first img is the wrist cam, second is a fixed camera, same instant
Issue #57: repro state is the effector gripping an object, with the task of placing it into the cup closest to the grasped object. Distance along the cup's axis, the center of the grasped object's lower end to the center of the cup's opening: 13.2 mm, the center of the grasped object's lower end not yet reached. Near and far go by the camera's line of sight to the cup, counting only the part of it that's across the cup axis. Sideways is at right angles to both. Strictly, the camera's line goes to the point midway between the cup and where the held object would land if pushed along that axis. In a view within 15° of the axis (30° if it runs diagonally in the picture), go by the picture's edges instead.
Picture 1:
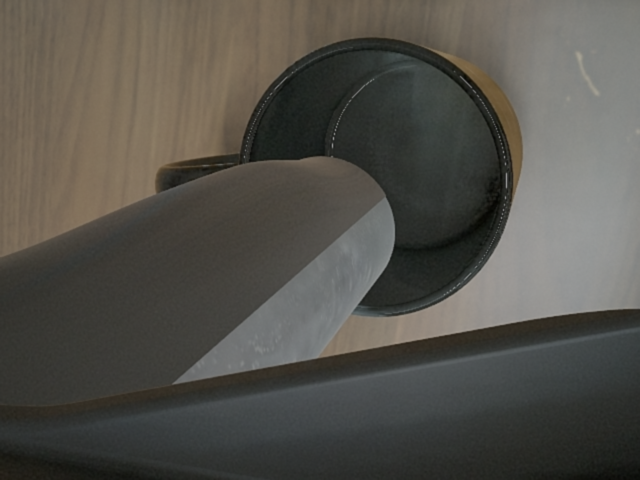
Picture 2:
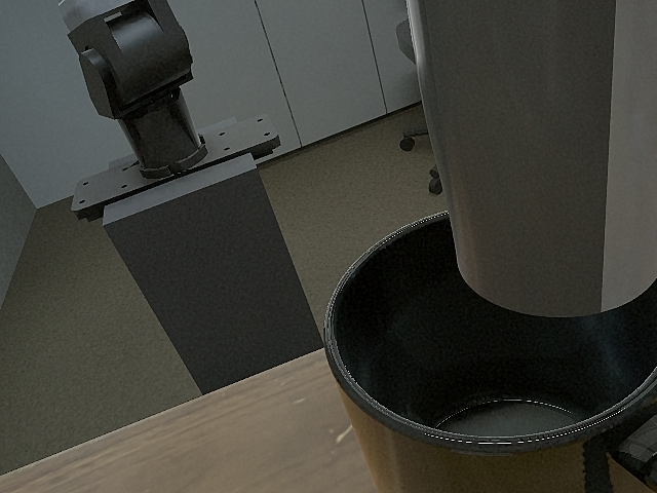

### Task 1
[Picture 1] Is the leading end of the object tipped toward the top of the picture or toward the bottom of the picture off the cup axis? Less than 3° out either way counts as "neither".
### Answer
neither

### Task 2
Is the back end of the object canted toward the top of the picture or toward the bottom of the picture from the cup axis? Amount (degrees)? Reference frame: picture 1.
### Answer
1.6° down

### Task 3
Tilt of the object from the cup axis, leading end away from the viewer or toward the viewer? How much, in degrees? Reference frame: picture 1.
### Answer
1.0° toward

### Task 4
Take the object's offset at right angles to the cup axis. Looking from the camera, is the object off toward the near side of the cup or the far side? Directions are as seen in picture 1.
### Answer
Far side

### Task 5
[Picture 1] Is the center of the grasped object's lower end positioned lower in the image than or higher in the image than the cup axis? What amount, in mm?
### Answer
5.3 mm lower

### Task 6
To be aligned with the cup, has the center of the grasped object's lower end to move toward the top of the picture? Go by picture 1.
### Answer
yes
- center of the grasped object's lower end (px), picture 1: (324, 228)
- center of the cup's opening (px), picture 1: (366, 183)
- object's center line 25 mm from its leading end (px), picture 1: (299, 247)
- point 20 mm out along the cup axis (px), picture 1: (351, 191)
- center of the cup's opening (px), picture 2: (488, 297)
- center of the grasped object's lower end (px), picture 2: (553, 255)
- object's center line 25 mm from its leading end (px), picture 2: (552, 164)
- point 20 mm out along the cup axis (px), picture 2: (480, 237)
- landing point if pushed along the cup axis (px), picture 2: (555, 295)
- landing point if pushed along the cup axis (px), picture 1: (335, 220)
